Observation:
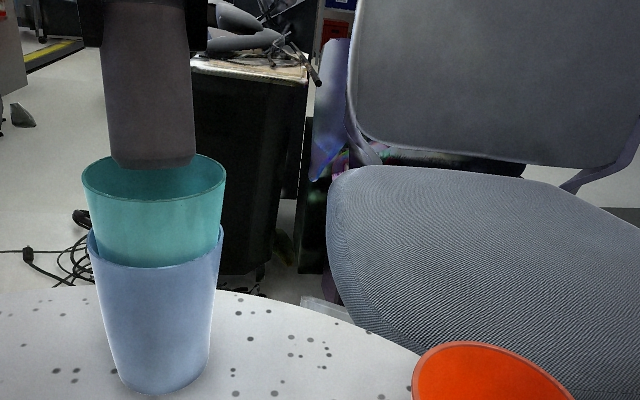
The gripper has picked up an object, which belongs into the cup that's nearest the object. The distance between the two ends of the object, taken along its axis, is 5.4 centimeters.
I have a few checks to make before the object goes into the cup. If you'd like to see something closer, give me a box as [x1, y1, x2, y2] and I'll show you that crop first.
[0, 0, 270, 270]
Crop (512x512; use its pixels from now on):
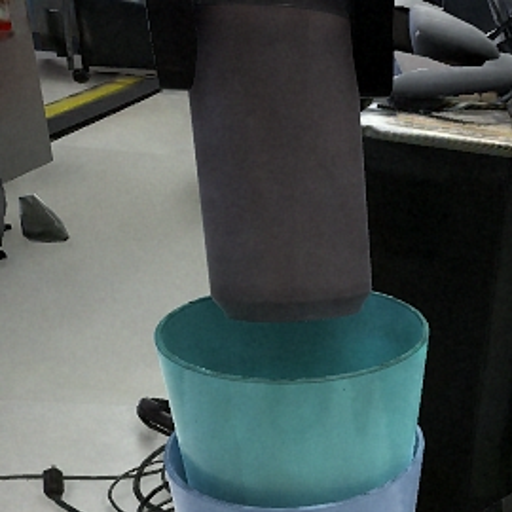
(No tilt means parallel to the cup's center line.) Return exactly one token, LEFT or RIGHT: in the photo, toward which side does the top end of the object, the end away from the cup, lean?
LEFT
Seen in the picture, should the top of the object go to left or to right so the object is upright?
right
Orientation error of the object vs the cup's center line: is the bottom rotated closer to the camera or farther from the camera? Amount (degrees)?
closer, 14°
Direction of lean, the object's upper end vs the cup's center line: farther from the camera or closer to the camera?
farther
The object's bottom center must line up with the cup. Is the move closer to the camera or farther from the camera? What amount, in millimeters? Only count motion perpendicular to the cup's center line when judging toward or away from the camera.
farther, 0.4 mm
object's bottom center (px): [295, 312]
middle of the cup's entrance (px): [298, 327]
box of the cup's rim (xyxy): [161, 284, 422, 382]
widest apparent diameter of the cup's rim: 261 px
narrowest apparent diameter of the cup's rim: 97 px
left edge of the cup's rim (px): [162, 330]
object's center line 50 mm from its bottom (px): [270, 23]
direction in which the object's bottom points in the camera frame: [0.00, 0.97, 0.23]
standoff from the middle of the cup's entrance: 3.2 mm
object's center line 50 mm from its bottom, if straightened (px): [281, 21]
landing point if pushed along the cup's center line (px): [296, 328]
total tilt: 15°
